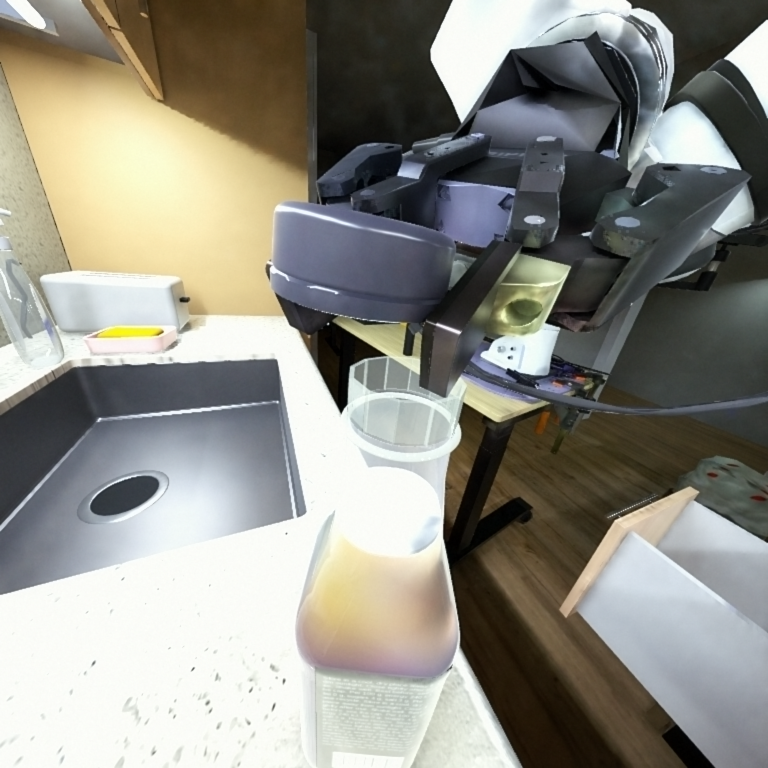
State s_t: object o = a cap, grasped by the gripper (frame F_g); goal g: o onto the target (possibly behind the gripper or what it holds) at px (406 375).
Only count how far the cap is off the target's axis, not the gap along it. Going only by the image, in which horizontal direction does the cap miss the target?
Leftward
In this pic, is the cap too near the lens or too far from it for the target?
Too near
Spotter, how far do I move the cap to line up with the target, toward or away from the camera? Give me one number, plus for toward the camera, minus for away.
-8 mm
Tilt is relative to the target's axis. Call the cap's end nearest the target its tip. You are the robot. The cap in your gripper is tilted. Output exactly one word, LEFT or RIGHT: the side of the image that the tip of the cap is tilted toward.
LEFT
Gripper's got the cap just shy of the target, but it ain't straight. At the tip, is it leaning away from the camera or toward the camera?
Away
